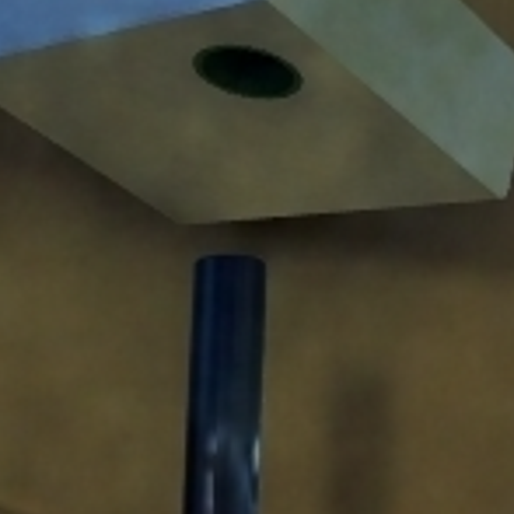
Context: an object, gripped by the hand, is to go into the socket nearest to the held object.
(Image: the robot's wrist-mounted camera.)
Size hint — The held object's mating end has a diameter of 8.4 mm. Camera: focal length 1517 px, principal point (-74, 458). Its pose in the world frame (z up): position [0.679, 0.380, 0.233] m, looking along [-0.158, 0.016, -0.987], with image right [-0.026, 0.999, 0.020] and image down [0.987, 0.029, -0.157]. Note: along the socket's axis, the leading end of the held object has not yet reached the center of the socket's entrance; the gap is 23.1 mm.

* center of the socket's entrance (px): (247, 72)
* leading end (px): (230, 261)
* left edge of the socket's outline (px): (200, 62)
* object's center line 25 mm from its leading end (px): (221, 479)
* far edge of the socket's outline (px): (242, 93)
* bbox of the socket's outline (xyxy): [200, 49, 294, 95]
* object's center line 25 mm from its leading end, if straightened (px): (174, 469)
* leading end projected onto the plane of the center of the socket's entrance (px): (280, 78)
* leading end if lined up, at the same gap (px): (197, 255)
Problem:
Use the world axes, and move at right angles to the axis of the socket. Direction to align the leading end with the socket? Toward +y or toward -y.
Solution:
-y
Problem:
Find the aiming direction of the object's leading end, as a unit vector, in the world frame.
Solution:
[-1.00, 0.04, 0.06]
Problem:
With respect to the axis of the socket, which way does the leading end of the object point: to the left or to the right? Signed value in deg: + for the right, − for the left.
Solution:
-12
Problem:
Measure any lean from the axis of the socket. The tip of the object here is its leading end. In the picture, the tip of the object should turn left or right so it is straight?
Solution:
right
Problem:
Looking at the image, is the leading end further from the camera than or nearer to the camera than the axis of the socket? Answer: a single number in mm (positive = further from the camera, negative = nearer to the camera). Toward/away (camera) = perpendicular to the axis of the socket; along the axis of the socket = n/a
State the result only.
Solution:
-0.4
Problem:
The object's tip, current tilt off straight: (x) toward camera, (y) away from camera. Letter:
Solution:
x
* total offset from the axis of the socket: 3.8 mm
